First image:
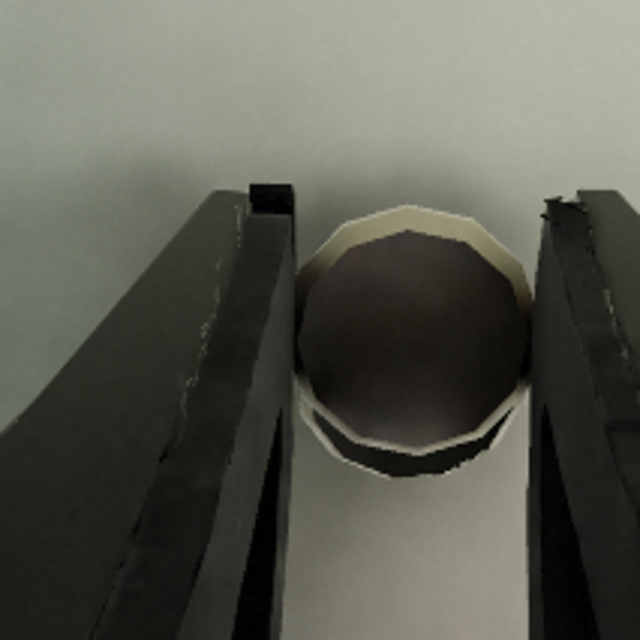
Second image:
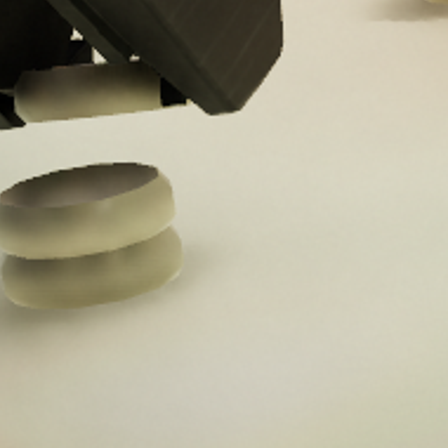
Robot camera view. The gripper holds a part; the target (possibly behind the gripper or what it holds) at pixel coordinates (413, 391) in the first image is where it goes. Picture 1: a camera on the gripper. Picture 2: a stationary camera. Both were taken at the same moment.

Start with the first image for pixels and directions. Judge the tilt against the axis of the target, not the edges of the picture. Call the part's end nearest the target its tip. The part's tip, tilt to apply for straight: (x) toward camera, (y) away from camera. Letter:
x

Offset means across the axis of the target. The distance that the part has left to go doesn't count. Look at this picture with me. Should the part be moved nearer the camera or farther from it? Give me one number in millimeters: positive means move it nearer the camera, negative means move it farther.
-7 mm

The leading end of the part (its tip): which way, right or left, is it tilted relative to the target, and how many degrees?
Right, 2°

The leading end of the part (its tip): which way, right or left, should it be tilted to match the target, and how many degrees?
Left, 2°
